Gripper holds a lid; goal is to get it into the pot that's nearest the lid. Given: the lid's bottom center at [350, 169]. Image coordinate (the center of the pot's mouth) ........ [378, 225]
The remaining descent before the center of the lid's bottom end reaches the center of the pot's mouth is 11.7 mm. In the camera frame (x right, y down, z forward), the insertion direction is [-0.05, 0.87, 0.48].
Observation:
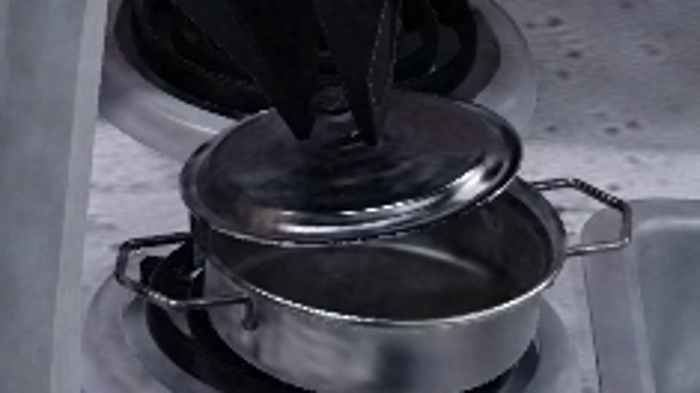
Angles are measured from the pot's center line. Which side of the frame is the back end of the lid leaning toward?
Left
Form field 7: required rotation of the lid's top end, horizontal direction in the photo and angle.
Right, 11°
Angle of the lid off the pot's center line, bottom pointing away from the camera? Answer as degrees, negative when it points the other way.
-3
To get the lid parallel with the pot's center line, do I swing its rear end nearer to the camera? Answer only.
Yes
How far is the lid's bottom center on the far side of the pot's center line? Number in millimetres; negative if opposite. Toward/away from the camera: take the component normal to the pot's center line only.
7.9
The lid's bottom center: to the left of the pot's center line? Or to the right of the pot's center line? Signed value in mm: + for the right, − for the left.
-8.6
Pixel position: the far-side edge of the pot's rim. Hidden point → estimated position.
[386, 138]
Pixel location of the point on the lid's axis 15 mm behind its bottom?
[344, 118]
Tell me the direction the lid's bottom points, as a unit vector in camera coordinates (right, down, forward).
[0.14, 0.90, 0.42]
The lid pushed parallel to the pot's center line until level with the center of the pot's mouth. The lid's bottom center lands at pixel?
[347, 207]
